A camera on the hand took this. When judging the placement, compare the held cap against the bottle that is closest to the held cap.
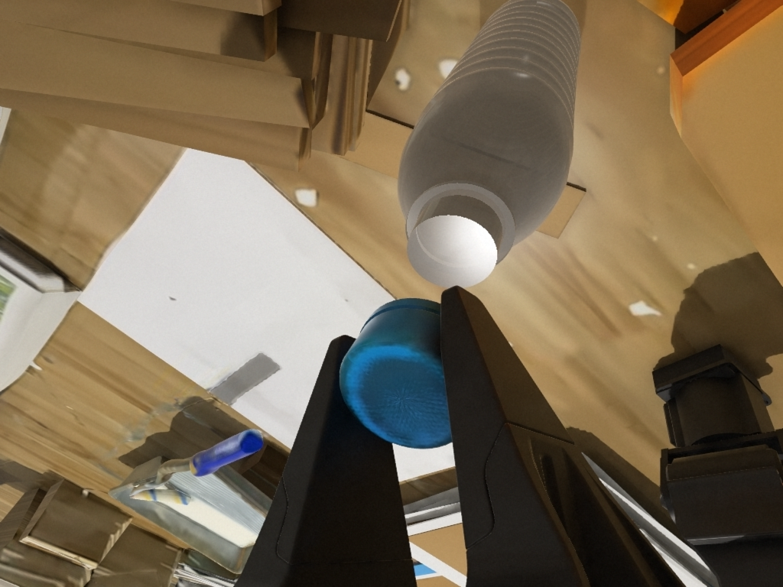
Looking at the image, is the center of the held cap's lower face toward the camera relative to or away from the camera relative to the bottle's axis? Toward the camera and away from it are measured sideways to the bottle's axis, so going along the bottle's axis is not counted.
Away
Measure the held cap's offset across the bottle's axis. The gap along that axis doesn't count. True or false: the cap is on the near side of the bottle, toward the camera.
False
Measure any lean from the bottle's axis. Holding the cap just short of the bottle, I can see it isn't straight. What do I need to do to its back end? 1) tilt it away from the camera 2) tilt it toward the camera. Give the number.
1
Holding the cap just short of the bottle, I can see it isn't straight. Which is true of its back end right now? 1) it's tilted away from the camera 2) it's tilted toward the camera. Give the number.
2
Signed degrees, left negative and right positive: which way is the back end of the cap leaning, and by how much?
-7°
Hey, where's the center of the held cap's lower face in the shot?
(423, 355)
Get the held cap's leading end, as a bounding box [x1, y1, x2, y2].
[362, 297, 489, 405]
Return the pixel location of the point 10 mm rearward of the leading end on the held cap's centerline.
(411, 381)
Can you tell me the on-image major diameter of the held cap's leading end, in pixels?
133
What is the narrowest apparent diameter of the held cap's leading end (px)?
100
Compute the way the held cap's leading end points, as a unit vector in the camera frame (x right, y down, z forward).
[0.33, -0.49, 0.81]
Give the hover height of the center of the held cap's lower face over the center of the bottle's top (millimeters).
35.8
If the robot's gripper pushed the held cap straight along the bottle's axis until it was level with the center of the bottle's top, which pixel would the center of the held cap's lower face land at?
(446, 265)
